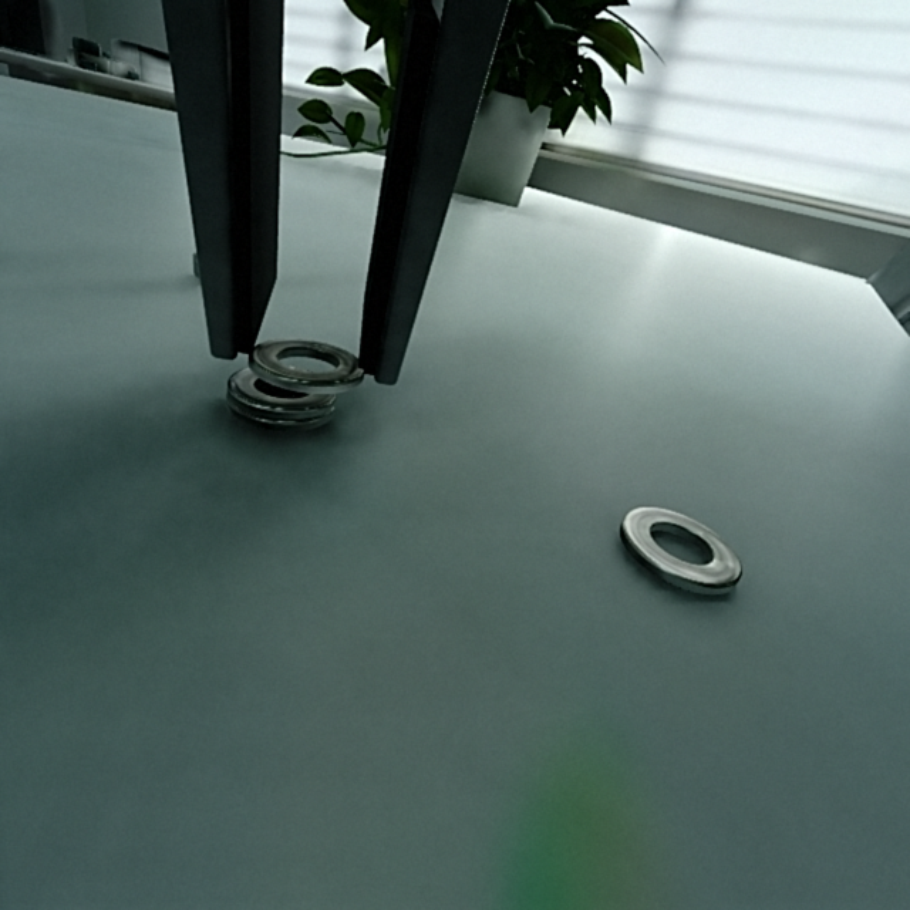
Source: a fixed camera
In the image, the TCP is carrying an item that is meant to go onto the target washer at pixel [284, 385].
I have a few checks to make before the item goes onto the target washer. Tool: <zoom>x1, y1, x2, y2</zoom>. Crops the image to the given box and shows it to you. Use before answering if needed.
<zoom>140, 260, 440, 560</zoom>
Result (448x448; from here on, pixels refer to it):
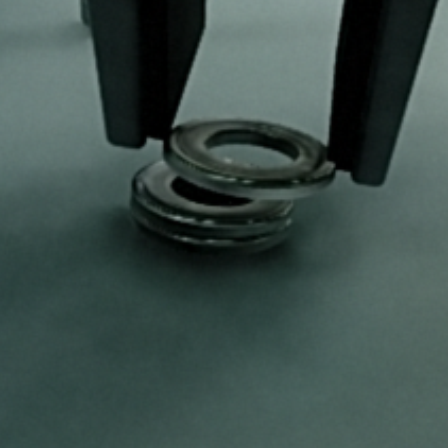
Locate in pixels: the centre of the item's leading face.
[251, 163]
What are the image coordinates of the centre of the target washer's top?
[216, 186]
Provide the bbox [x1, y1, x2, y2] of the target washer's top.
[131, 154, 295, 223]
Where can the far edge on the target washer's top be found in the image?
[219, 156]
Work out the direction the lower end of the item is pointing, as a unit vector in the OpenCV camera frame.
[-0.22, 0.84, 0.49]
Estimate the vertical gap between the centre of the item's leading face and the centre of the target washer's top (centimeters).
0.58 cm
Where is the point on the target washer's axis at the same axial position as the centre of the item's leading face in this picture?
[219, 143]
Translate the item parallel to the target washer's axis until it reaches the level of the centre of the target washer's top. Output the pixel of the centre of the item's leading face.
[247, 207]
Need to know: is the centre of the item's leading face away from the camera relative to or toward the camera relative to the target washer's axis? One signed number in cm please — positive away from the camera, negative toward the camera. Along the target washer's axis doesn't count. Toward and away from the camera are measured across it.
-0.50
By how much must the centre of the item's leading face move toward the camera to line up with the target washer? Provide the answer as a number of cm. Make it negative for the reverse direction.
-0.50
